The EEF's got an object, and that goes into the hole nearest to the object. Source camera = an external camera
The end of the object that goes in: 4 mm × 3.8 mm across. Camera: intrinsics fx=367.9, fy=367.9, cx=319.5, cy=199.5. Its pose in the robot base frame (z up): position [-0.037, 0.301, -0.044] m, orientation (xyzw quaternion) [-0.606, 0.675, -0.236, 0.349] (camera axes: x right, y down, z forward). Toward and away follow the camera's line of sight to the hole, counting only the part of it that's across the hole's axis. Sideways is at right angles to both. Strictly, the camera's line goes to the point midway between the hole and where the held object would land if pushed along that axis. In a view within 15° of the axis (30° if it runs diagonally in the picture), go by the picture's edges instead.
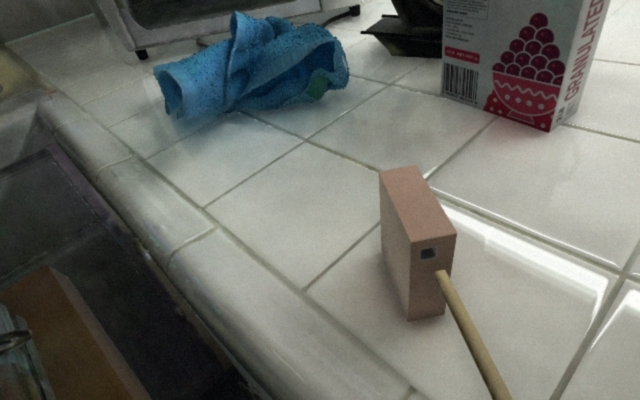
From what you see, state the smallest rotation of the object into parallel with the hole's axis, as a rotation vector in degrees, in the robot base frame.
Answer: [0, 1, 0]
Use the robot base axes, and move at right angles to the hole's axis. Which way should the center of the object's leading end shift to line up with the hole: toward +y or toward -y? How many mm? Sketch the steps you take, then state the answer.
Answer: Move to the right ≈ -0.5 mm, along [0.12, -0.95, 0.29]
Move away from the viewer ≈ 2.9 mm, along [0.04, -0.29, -0.96]
y: -0.5 × -0.95 + 2.9 × -0.29 = -0.4 mm
Answer: -y, 0.4 mm
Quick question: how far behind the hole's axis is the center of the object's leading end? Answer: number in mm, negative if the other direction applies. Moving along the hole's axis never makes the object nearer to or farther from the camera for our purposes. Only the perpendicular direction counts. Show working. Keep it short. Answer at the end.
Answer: Leading end at (439, 273), hole at (428, 253)
Gap along the axis ≈ 11.9 mm
Pushed straight in, it lands at (427, 248)
Its miss has a component of 4.7 px toward the viewer
Scale that way ≈ 1.65 px/mm
Offset = 4.7 / 1.65 = 2.8 mm
Answer: -2.8
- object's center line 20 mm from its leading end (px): (465, 324)
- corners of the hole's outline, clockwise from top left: (421, 249), (436, 246), (435, 256), (420, 259)
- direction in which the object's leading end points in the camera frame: [-0.15, -0.64, 0.76]
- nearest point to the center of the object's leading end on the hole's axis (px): (440, 278)
